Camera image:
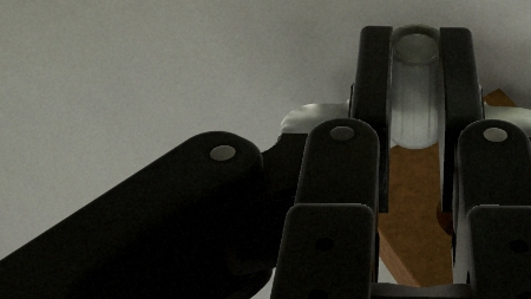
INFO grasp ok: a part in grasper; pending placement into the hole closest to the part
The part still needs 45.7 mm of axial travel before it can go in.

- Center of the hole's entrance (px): (469, 211)
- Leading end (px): (415, 126)
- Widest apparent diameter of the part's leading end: 59 px
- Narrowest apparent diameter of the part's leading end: 46 px
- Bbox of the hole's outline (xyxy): [436, 183, 503, 240]
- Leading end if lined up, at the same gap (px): (460, 109)
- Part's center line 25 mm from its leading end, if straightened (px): (403, 54)
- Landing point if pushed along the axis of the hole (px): (431, 226)
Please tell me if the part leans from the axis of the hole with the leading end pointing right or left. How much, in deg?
Left, 7 deg
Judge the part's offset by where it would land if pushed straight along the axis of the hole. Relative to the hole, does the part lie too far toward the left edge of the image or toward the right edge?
It lies too far toward the left edge.
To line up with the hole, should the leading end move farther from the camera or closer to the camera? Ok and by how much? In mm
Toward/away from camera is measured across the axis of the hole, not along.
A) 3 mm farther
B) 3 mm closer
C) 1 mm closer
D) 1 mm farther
A
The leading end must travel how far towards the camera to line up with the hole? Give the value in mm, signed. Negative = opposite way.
-3
